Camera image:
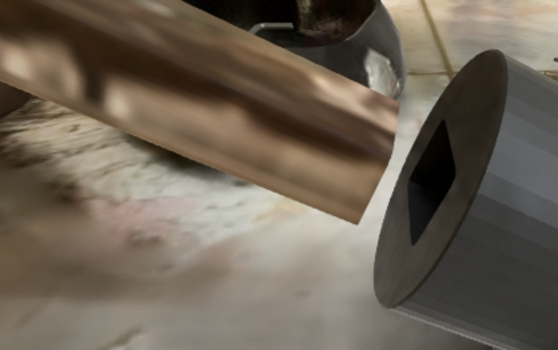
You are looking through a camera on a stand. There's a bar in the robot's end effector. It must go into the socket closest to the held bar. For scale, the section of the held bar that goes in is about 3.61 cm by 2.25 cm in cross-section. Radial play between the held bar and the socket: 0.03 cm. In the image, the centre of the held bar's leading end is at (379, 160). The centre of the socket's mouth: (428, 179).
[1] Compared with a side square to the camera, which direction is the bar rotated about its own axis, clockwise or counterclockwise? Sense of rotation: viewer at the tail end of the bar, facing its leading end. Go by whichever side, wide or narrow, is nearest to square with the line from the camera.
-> clockwise

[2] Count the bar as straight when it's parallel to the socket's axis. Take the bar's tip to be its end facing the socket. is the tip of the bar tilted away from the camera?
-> no

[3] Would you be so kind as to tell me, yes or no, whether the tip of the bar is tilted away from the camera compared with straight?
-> No
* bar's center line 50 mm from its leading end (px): (189, 75)
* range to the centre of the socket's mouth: 14.8 cm

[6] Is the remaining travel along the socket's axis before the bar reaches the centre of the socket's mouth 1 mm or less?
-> no
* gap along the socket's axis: 14 mm
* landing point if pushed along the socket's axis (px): (425, 181)
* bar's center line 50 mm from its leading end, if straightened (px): (185, 75)
